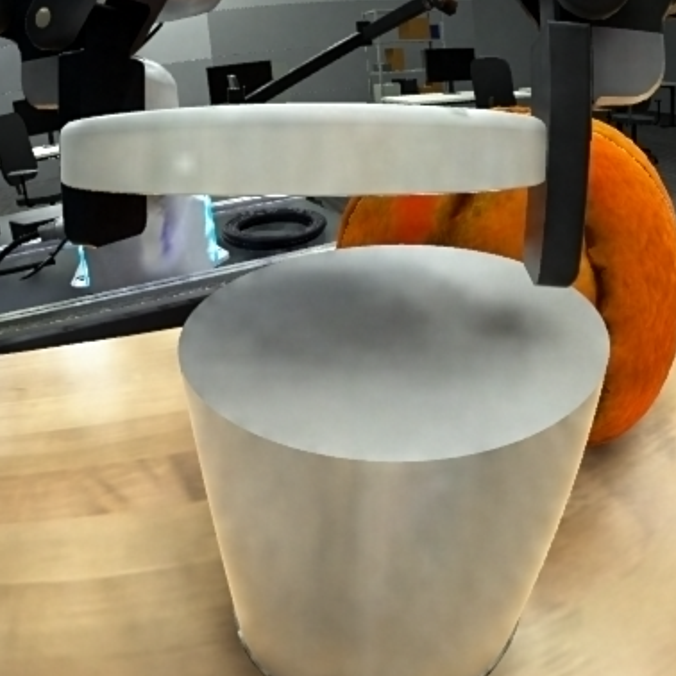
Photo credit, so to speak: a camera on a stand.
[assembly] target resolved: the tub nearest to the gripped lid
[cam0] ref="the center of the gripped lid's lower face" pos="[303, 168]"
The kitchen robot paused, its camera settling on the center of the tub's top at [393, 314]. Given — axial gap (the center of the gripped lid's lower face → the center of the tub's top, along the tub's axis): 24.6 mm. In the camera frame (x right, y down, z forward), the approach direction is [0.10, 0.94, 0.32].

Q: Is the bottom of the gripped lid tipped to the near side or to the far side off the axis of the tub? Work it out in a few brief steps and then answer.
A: If it were straight, the gripped lid would be seen about 79° from end-on
It's seen about 86° from end-on
Its tail end leans 86 - 79 = 7° to the far side, so its bottom points to the near side
Answer: Near side
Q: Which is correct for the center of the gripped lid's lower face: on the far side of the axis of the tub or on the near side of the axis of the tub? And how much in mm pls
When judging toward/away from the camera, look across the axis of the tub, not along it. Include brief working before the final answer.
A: Bottom at [303, 168], tub at [393, 314]
Gap along the axis ≈ 24.6 mm
Pushed straight on, it lands at [312, 300]
Its miss has a component of 17.5 px to the far side
Scale that way ≈ 2.48 px/mm
Offset = 17.5 / 2.48 = 7.1 mm
Answer: 7.1 mm to the far side
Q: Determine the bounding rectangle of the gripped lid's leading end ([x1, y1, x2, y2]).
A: [63, 156, 545, 197]
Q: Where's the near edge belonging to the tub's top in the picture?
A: [418, 463]
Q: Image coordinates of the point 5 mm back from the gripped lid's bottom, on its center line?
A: [302, 138]
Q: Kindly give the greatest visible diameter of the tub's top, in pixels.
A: 432
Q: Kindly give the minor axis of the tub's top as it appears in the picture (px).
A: 216
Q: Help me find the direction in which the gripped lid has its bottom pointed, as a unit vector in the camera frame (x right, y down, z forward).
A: [0.02, 0.98, 0.21]
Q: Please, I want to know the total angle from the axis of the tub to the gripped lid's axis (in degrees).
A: 8
